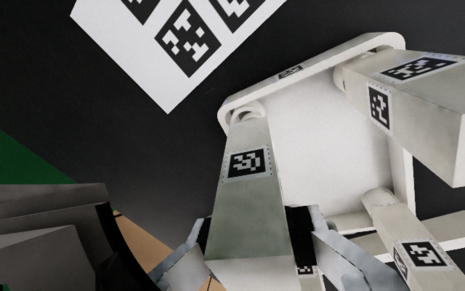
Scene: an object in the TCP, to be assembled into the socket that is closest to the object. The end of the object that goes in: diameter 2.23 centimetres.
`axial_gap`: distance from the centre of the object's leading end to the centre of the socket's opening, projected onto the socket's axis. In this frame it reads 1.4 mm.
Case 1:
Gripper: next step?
Tilt the object's rear end 5° left and 3° toward the camera, pivoting on its leading end. Move the object 4 mm left and 3 mm away from the camera. Then push it straight in.
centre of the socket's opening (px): (247, 123)
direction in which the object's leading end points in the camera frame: [0.08, -0.56, 0.82]
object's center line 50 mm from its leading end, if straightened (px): (247, 150)
